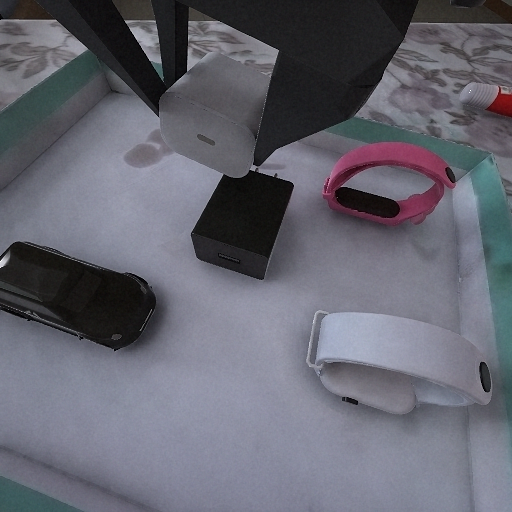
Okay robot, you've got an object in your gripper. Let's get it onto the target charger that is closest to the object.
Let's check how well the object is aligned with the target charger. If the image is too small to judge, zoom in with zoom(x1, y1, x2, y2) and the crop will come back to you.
zoom(100, 50, 410, 360)
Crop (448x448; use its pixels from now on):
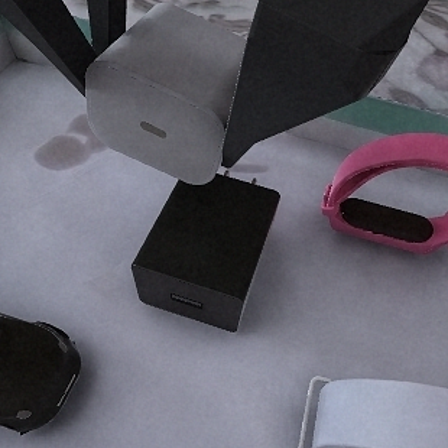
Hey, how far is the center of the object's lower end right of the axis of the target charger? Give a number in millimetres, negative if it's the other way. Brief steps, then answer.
Lower end at (173, 131), target charger at (211, 224)
Gap along the axis ≈ 17.0 mm
Pushed straight on, it lands at (175, 168)
Its miss has a component of 35.0 px left
Scale that way ≈ 2.64 px/mm
Offset = 35.0 / 2.64 = 13.3 mm
Answer: -13.3
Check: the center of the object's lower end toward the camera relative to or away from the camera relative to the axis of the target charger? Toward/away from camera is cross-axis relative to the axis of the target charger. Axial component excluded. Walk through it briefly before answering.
Lower end at (173, 131), target charger at (211, 224)
Gap along the axis ≈ 17.0 mm
Pushed straight on, it lands at (175, 168)
Its miss has a component of 55.5 px away from the camera
Scale that way ≈ 1.96 px/mm
Offset = 55.5 / 1.96 = 28.3 mm
Answer: away
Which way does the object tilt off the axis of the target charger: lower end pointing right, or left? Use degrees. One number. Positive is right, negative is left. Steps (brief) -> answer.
Lower end at (173, 131)
20 mm back along its center line: (182, 76)
If it were straight, that would be at (170, 75)
The difference has a component of 12.6 px right
At about 3.24 px/mm, that's 12.6 / 3.24 = 3.9 mm
Its upper end leans asin(3.9 / 20) = 11° that way, so its lower end points left
Answer: -11
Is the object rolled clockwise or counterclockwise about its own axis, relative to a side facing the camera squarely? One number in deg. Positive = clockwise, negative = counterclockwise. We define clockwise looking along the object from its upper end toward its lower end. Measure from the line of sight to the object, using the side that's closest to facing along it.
16
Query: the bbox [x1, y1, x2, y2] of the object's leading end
[98, 81, 235, 188]
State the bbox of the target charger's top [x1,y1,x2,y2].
[130, 163, 280, 299]
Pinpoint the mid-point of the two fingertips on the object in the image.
(170, 125)
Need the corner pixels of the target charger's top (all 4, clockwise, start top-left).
(187, 163), (280, 191), (240, 299), (130, 263)
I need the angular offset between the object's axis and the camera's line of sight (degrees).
53°
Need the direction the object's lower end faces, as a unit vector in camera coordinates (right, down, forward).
[-0.26, 0.47, 0.84]
